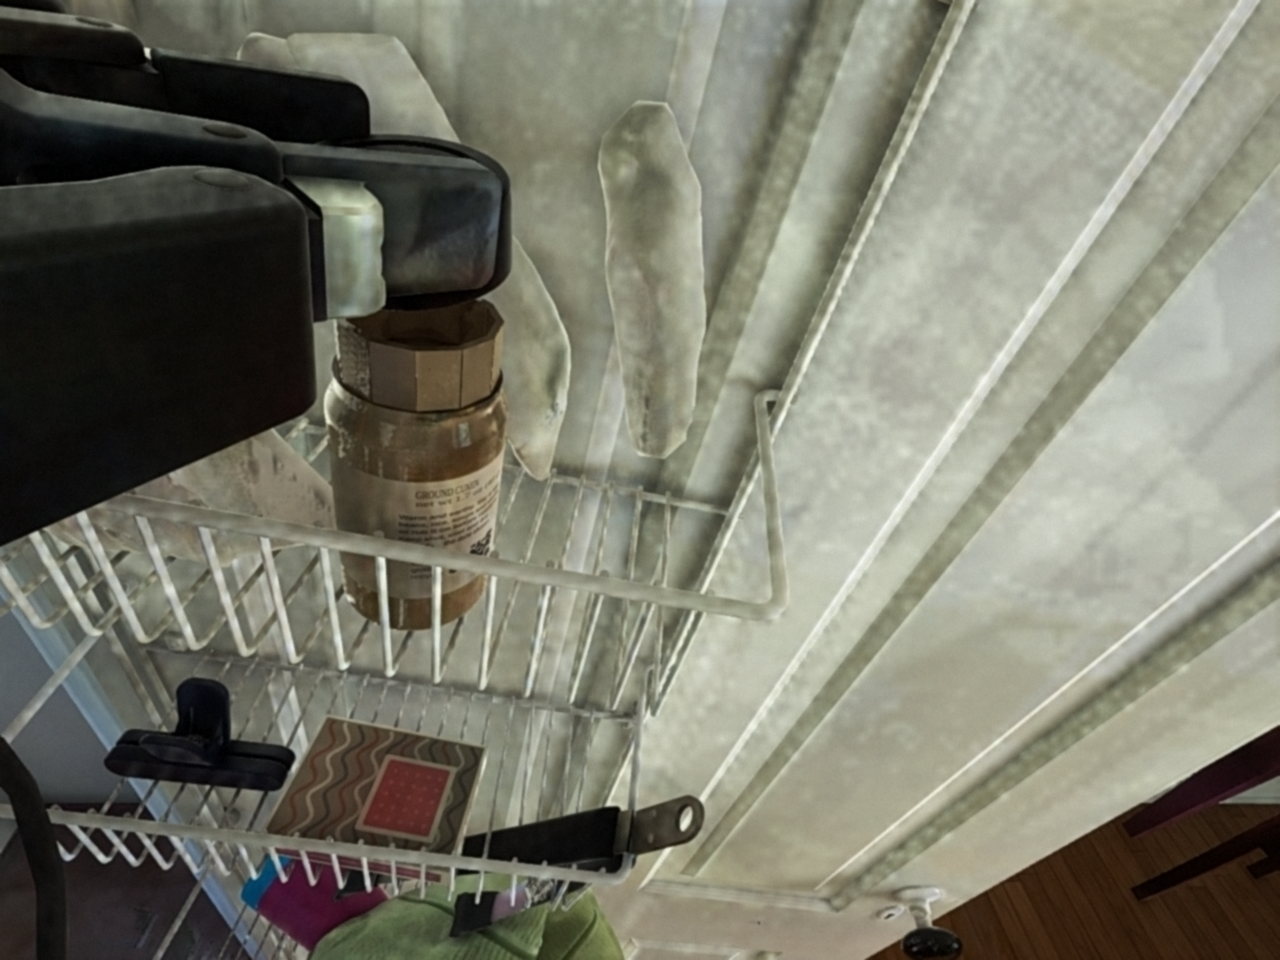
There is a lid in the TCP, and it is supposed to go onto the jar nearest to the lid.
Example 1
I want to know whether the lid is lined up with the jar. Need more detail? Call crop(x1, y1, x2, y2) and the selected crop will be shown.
crop(230, 70, 580, 420)
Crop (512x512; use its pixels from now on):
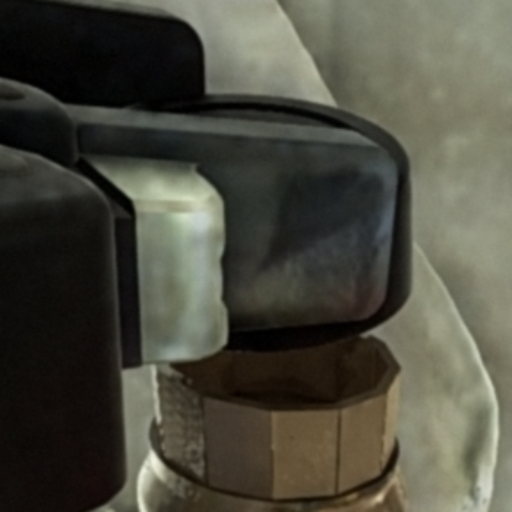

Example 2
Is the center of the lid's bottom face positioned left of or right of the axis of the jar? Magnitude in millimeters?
2.0 mm left

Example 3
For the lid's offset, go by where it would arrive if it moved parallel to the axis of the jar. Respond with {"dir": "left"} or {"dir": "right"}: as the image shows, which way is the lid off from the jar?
{"dir": "left"}

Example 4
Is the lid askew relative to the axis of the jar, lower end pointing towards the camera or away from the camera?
away

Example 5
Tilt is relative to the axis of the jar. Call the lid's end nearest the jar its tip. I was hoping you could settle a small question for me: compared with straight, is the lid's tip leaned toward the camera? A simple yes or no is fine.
No

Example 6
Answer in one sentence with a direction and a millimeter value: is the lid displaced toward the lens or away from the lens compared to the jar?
It is displaced 1.6 mm toward the lens.

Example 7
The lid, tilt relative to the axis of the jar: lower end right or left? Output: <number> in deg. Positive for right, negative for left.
8

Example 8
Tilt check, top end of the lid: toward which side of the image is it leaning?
Left
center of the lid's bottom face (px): (266, 275)
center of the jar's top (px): (279, 352)
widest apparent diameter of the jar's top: 251 px
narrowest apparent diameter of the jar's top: 104 px
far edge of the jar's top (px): (279, 305)
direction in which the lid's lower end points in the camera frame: [-0.12, 0.68, 0.73]
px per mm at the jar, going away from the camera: 2.7
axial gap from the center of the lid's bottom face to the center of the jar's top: 13.4 mm
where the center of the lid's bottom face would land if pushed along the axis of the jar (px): (266, 356)
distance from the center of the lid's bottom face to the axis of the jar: 2.6 mm
